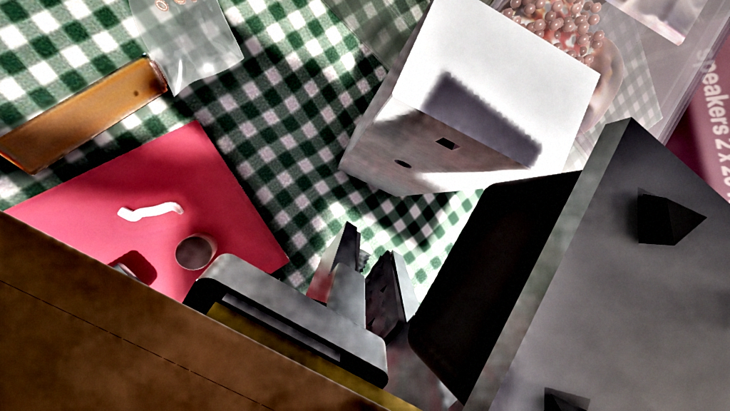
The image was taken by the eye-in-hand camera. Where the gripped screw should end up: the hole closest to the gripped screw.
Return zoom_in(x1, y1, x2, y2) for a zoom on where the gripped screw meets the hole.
zoom_in(280, 140, 450, 310)
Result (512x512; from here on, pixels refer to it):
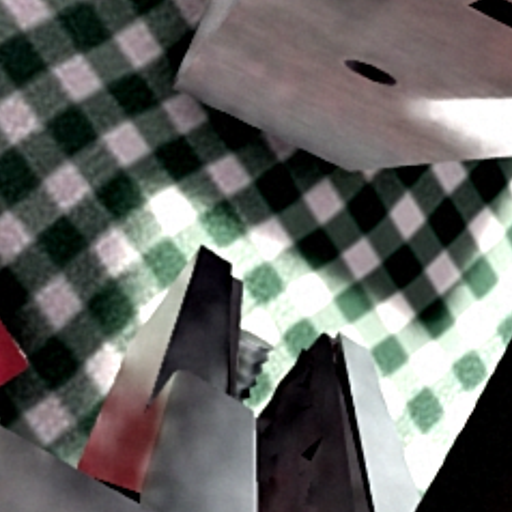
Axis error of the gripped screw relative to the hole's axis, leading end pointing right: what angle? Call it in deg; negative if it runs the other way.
3
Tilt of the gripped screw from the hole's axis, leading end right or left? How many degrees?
3 deg right
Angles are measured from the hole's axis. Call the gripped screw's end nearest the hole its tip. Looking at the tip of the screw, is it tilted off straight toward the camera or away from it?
Toward
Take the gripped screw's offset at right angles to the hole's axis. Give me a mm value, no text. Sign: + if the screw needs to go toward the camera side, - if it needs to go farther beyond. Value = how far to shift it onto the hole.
2.4
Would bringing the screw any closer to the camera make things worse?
No
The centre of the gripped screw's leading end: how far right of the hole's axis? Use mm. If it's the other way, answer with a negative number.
-0.2
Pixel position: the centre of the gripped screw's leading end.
(251, 337)
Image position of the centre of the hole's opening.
(370, 72)
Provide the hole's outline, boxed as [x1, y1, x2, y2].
[343, 59, 397, 85]
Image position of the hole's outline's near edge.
(373, 66)
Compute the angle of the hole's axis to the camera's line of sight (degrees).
77
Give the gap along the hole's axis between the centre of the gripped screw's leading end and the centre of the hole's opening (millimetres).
34.0
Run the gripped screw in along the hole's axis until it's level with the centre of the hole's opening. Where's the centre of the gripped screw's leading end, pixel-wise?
(366, 76)
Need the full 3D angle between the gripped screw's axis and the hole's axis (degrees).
8
